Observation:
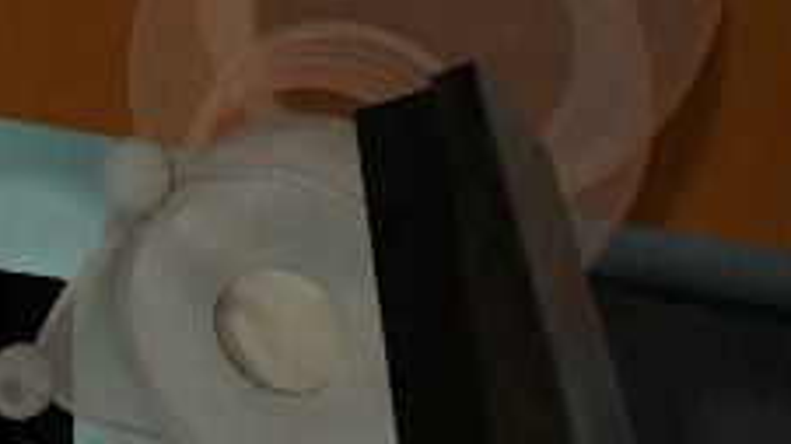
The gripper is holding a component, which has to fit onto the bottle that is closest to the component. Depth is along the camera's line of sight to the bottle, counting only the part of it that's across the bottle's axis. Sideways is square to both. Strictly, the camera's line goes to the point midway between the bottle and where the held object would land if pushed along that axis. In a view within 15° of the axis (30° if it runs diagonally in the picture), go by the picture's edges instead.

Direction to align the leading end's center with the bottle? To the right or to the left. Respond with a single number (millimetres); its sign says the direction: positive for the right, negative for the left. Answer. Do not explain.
-3
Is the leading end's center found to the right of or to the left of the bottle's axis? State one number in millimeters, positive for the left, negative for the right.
-3
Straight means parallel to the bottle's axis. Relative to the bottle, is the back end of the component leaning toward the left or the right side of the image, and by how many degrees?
Toward the left side, 4 degrees
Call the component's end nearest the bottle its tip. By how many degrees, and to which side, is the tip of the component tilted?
4° to the right
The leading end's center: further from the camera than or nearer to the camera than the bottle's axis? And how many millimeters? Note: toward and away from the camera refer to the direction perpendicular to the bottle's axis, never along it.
further, 2 mm
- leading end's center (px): (318, 271)
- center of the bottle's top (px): (318, 214)
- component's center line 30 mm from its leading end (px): (231, 405)
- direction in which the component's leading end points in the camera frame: [0.34, -0.20, 0.92]
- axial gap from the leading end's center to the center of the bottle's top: 8 mm
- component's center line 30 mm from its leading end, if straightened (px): (243, 430)
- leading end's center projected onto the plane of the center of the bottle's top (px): (334, 237)
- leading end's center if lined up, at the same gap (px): (301, 247)
